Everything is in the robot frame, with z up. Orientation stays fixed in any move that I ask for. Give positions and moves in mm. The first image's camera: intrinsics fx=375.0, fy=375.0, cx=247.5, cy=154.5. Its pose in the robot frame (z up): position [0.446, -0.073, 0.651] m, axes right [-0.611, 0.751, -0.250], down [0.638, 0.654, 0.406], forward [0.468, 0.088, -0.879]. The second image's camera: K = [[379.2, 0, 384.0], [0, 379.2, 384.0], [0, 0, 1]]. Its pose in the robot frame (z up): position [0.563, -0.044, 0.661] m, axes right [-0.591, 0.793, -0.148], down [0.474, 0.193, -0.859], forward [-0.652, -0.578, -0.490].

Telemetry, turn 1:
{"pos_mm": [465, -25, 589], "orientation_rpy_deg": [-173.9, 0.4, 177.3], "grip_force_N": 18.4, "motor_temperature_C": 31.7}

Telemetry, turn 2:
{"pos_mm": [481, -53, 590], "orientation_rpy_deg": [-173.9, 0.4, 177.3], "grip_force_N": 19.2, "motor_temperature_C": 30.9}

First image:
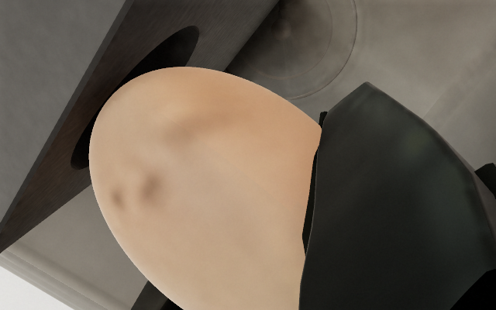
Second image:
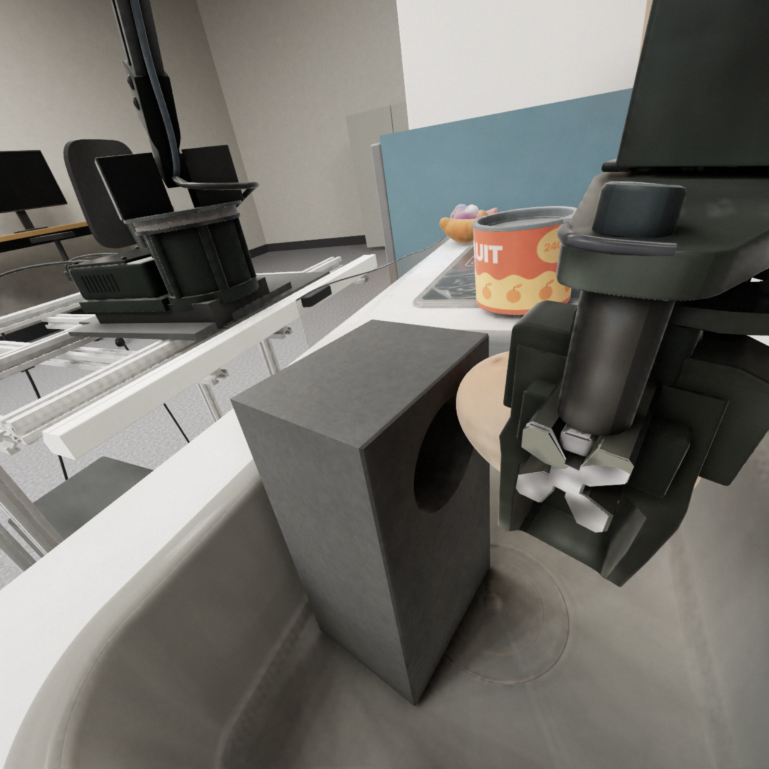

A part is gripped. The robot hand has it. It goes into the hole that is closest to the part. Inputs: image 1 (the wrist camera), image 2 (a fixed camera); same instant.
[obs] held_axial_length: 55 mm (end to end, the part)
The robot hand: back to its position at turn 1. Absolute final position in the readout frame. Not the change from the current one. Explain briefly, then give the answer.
Now at [481, -53, 590]
Move by [-16, 28, -1]
x: 481 - 16 = 465
y: -53 + 28 = -25
z: 590 - 1 = 589
=> [465, -25, 589]

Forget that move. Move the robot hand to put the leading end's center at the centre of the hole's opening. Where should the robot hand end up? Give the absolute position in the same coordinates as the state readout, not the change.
[490, -54, 572]

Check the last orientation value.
[-173.9, 0.4, 177.3]
